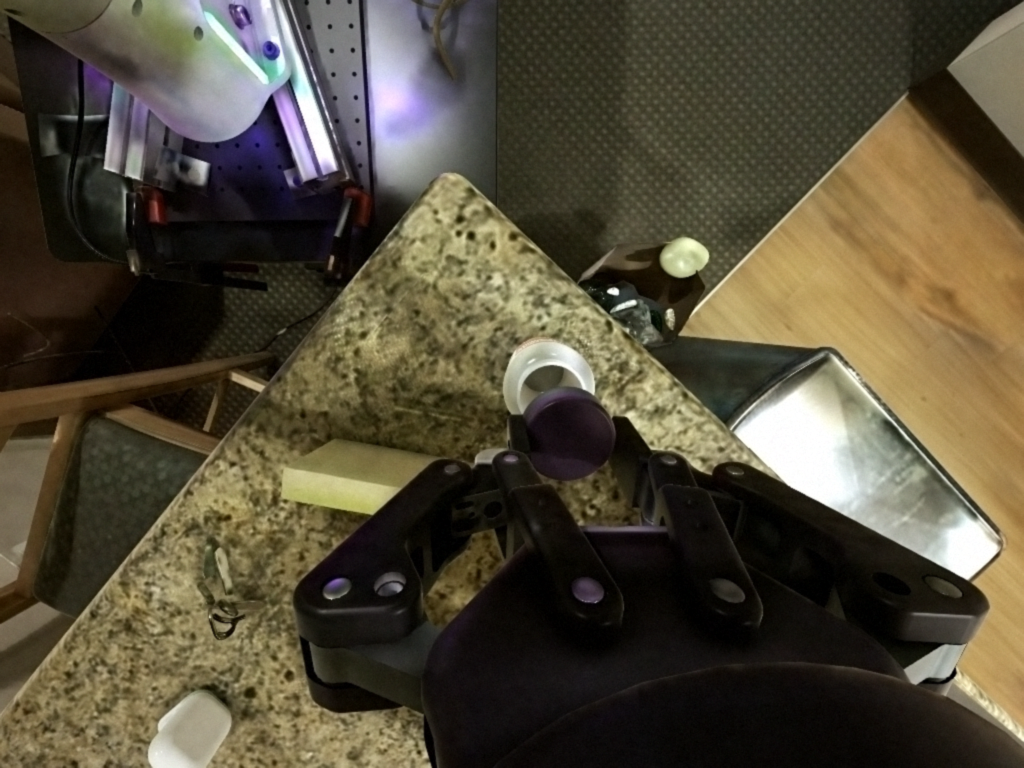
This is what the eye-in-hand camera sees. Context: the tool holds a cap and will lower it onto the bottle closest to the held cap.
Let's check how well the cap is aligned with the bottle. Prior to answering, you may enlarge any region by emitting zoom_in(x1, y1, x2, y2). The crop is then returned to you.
zoom_in(460, 290, 670, 500)
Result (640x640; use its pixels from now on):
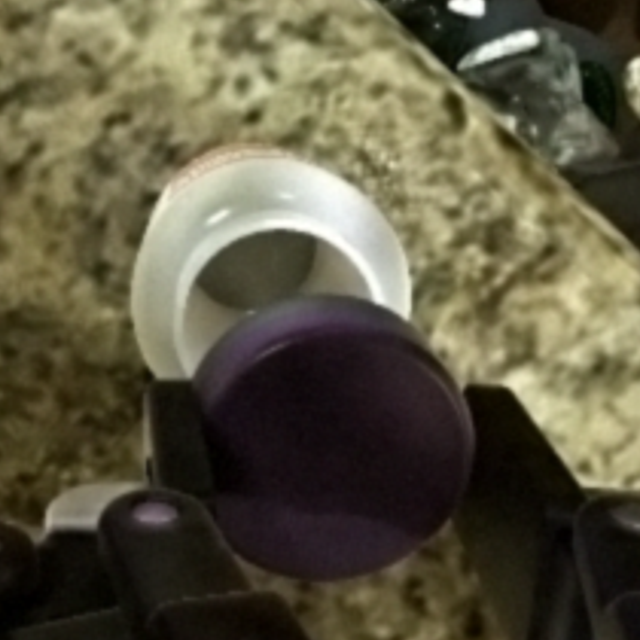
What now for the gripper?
Tilt the cap's back end 5° left and 10° up in the image, pivoting on its leading end. Move the cap 4.3 mm left and 10.5 mm up in the image. Then push it straight on.
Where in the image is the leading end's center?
(316, 419)
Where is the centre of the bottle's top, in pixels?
(279, 324)
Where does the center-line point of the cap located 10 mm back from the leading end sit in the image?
(328, 450)
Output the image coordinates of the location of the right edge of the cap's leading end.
(449, 415)
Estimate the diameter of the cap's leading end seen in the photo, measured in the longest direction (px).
270 px
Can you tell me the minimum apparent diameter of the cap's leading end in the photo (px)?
240 px
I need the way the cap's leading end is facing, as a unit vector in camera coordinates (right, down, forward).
[-0.05, -0.33, 0.94]
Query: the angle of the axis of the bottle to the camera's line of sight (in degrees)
12°
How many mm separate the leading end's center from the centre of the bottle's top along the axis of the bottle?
Can't tell exactly when looking along the axis: roughly 2 to 22 mm. A side view would help.
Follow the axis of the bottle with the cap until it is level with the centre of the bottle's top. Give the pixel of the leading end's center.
(304, 388)
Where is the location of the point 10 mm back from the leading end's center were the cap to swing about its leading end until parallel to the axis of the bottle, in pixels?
(323, 438)
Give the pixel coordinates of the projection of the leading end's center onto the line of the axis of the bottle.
(288, 348)
